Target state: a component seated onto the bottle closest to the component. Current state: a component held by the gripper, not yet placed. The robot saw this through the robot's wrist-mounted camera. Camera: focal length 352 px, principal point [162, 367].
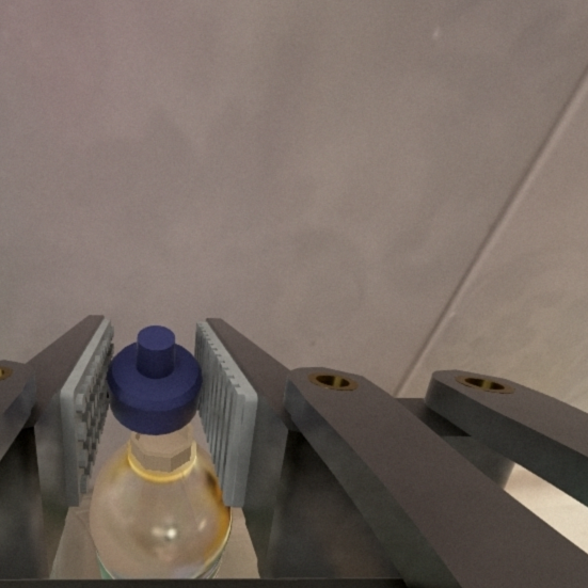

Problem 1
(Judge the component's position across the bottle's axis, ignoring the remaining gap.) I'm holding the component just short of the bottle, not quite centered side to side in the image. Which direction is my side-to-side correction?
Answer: Rightward.
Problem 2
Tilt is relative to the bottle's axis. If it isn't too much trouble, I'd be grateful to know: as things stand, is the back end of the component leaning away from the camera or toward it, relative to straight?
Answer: Toward
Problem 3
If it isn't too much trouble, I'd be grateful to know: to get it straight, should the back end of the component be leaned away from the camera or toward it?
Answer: Away
